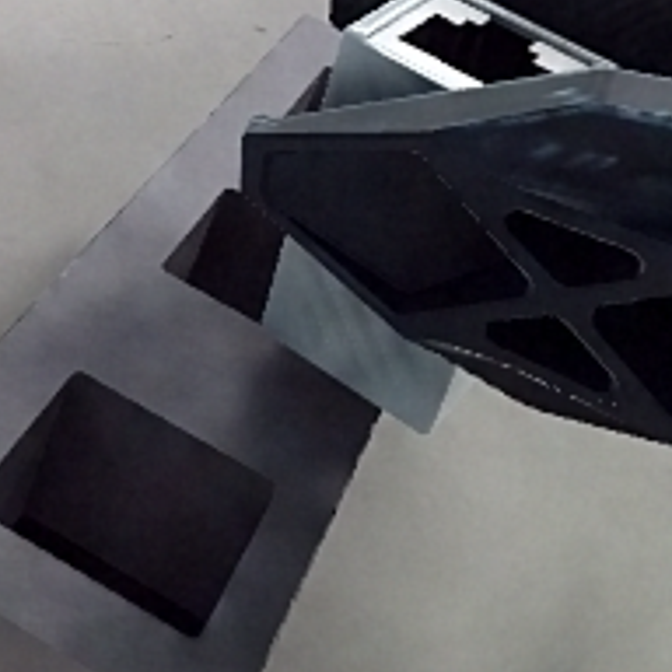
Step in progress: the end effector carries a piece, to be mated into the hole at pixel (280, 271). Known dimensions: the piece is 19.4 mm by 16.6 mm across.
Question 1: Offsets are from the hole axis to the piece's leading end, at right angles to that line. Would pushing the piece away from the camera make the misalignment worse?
No
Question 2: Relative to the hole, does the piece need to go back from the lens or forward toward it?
Back from the lens, 7.5 mm.
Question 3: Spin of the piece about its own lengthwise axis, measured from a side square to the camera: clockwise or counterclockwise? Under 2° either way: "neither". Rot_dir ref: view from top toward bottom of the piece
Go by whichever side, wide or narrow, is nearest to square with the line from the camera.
Clockwise
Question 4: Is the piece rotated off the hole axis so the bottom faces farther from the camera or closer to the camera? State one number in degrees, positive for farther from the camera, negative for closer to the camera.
+2.8
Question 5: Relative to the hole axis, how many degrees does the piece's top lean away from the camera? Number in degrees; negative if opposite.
-2.8
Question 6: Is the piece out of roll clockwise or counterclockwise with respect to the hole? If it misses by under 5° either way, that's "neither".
Clockwise
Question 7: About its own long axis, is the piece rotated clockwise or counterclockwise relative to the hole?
Clockwise
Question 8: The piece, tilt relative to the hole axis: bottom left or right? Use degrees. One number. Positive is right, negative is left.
+7.0
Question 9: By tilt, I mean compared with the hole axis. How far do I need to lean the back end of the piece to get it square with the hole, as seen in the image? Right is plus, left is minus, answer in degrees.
7.0°
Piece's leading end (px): [382, 340]
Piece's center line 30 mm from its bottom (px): [469, 93]
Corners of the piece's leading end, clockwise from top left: [256, 330], [345, 254], [503, 351], [424, 442]
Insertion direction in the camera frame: [-0.33, 0.79, 0.52]
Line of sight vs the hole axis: 51.8°
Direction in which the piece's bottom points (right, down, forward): [-0.21, 0.81, 0.54]
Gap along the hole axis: 4.0 mm
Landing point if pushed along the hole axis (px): [366, 368]
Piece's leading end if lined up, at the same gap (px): [292, 243]
